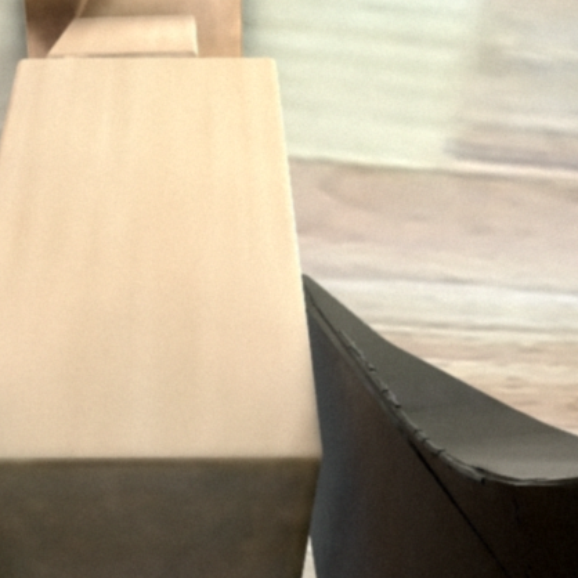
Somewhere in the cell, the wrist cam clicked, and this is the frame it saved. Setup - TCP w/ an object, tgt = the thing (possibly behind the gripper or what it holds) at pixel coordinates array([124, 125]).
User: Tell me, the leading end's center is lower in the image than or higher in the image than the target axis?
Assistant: Higher

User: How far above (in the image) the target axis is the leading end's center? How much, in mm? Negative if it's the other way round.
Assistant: 1.7

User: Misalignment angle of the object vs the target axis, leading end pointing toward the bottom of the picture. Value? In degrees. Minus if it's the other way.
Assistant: -22

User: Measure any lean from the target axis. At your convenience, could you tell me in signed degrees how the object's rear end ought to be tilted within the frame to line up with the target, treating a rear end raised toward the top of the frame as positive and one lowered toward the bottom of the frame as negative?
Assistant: +22°

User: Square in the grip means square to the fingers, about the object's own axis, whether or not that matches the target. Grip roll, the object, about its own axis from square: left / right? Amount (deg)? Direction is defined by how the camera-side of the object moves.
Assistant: 1° left

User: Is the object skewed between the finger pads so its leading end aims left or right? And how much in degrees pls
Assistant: 1° right

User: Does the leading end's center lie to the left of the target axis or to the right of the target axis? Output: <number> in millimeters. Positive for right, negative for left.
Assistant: 6.7

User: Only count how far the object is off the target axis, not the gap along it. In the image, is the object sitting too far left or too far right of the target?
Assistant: Right

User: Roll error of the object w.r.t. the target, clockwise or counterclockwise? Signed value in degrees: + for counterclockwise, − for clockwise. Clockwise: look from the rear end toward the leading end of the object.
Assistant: -1

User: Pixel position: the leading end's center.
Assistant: (152, 160)

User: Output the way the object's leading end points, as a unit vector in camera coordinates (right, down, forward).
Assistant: [0.00, -0.69, 0.73]

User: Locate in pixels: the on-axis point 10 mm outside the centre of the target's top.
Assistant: (122, 138)

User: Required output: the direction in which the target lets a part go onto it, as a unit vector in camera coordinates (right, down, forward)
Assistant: [0.00, -0.36, 0.93]

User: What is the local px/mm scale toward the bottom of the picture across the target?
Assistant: 4.6

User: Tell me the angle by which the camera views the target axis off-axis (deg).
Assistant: 15

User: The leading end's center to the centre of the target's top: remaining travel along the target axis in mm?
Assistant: Unclear when looking along the axis: probably 25 to 47 mm. A side view would settle it.

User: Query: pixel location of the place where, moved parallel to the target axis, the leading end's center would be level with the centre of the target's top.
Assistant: (156, 117)
